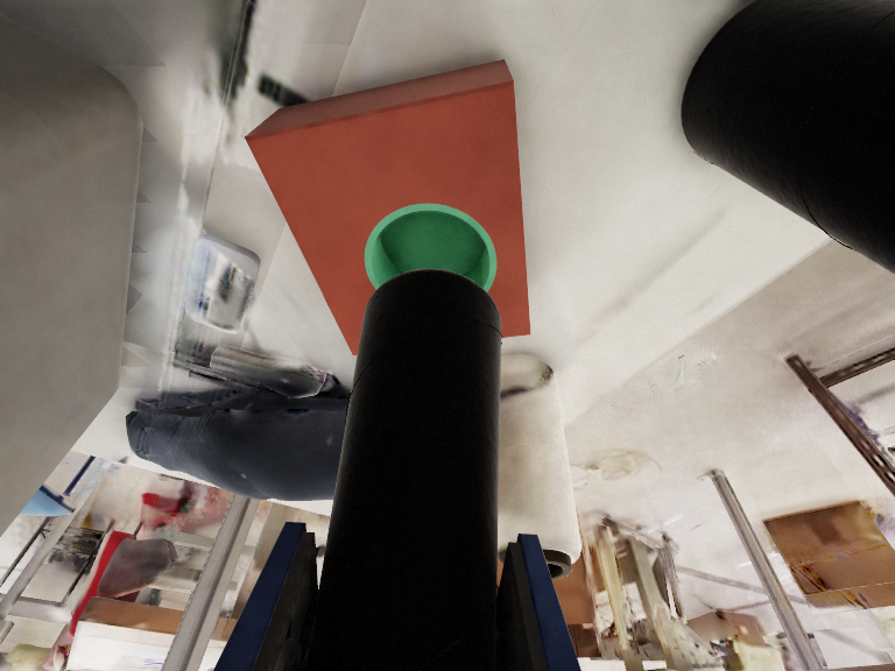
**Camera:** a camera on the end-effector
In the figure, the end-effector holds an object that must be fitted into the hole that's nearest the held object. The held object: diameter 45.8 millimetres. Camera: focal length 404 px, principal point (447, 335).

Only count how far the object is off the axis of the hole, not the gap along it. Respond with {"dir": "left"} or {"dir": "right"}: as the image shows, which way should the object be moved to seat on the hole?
{"dir": "left"}

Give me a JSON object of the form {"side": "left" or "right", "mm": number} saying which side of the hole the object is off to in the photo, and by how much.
{"side": "right", "mm": 3}
